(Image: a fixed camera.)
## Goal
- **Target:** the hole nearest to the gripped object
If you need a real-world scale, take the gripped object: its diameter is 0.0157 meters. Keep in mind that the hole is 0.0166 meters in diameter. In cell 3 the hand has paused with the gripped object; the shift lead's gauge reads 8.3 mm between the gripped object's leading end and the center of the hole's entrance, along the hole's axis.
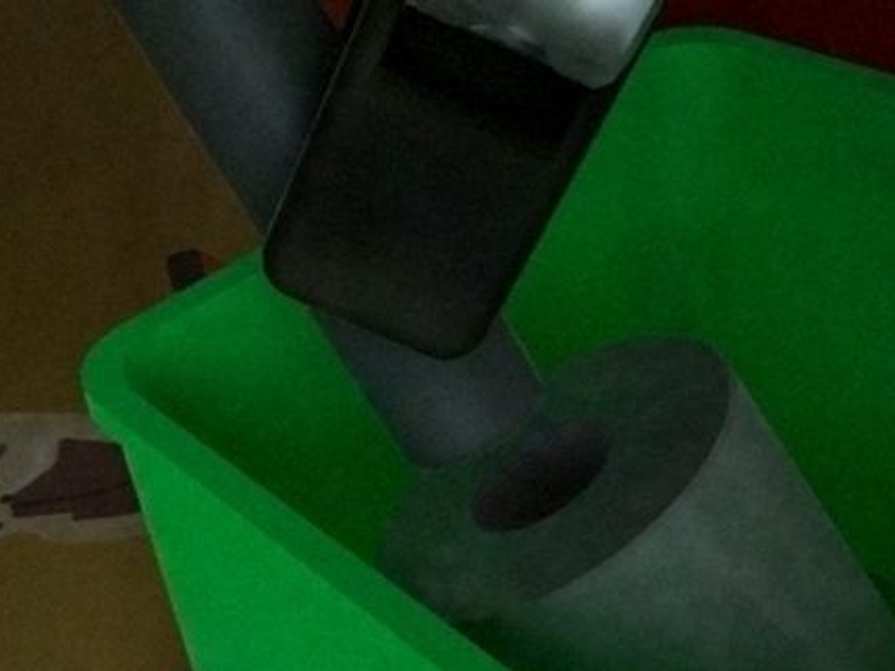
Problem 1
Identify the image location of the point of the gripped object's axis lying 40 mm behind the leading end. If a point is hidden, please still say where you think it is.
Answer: [267, 87]
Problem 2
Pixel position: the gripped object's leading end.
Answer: [478, 430]
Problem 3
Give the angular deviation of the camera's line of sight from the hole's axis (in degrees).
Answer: 61°
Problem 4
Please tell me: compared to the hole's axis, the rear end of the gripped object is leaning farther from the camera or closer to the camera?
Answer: Farther
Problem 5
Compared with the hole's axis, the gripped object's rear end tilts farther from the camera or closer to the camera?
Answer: Farther
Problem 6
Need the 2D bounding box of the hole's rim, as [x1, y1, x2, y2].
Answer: [471, 417, 612, 533]
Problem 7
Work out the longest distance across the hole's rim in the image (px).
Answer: 167 px
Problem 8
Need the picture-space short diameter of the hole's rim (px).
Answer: 77 px
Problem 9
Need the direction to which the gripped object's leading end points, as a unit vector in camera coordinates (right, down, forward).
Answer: [0.56, 0.75, 0.34]
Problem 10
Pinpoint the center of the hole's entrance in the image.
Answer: [539, 474]
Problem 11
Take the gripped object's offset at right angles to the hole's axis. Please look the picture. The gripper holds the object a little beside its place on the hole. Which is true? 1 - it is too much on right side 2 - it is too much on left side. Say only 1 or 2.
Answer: 2
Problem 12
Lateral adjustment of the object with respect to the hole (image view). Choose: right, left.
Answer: Right
